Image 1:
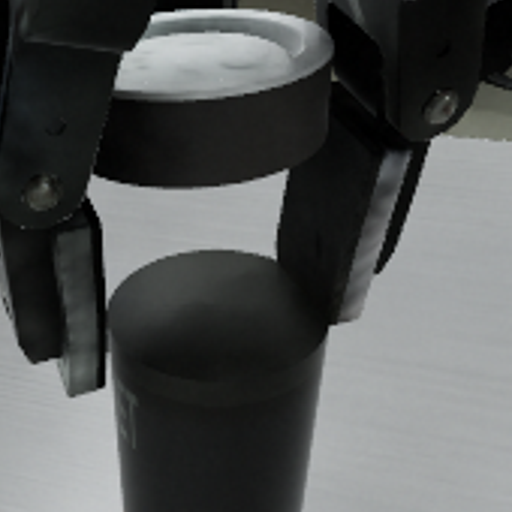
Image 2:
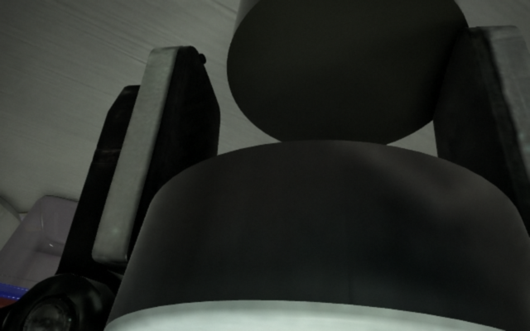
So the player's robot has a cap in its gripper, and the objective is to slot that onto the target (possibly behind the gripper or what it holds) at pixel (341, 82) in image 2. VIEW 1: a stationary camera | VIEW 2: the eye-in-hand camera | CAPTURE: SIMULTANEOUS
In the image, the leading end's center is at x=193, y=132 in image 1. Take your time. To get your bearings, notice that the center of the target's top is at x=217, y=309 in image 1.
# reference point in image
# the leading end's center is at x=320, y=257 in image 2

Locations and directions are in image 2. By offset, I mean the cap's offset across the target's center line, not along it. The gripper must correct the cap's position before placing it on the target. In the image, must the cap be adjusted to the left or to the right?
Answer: To the right
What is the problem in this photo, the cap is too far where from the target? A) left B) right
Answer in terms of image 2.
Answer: A
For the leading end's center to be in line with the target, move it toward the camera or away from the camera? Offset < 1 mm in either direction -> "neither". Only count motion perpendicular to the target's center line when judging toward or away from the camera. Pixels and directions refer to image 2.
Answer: away
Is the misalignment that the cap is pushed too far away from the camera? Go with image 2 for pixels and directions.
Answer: No
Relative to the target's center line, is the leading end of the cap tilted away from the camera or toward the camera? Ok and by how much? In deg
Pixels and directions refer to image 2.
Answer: away, 4°
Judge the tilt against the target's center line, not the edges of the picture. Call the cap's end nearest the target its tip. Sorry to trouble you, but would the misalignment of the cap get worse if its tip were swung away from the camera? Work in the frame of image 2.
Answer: Yes
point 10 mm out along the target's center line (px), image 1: x=218, y=262
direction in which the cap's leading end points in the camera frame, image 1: [0.08, 0.78, 0.63]
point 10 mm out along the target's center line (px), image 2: x=343, y=125
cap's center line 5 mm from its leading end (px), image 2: x=320, y=301
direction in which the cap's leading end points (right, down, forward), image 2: [0.10, -0.78, 0.62]
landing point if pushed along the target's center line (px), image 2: x=320, y=69
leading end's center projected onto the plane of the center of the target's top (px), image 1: x=192, y=304
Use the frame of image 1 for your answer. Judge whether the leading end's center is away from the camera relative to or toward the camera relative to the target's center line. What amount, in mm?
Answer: away, 1.3 mm
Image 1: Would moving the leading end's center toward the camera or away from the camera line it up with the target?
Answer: toward
